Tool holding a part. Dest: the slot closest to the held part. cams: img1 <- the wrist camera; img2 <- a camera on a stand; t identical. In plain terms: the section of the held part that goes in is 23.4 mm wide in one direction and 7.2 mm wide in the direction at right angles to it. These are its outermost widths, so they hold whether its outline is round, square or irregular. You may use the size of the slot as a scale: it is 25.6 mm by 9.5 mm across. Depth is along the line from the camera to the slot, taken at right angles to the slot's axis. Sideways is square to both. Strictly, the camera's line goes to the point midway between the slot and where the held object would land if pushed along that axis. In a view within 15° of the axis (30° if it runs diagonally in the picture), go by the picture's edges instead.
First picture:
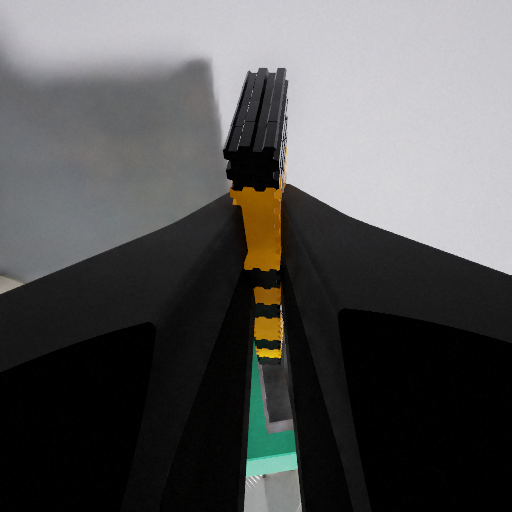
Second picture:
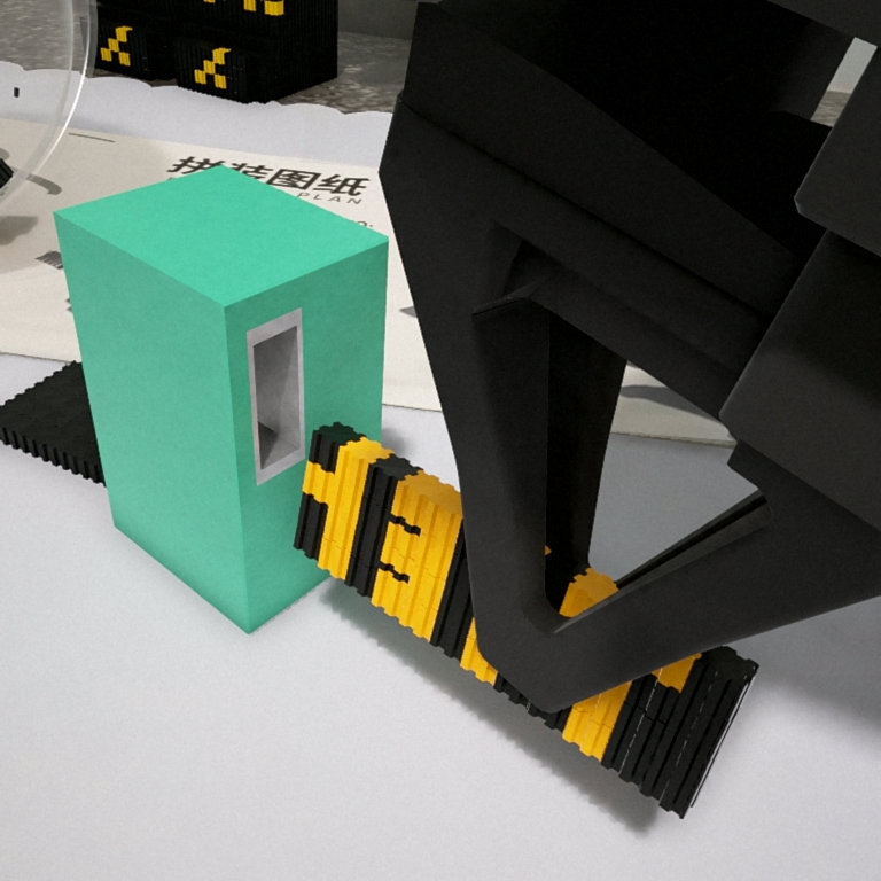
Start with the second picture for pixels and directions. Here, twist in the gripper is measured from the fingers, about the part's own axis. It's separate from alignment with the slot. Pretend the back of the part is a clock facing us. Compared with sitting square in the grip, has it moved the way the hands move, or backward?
It has moved the way the hands move, 5.9°.
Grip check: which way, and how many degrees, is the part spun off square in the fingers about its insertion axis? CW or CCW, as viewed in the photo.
CW 5.9°
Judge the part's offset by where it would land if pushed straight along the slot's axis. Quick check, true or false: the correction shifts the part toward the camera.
True
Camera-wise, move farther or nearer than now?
Nearer
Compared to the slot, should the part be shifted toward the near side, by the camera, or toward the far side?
Toward the near side, 9 mm.
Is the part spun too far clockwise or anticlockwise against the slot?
clockwise
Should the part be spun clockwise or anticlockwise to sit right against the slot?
anticlockwise
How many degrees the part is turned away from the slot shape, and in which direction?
13.7° clockwise
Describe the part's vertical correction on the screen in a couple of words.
Move it up
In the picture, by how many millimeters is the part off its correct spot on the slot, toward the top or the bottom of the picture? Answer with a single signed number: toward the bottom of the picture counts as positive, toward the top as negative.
+9 mm
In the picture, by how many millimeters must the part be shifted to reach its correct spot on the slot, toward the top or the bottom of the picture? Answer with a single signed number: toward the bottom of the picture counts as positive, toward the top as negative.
-9 mm
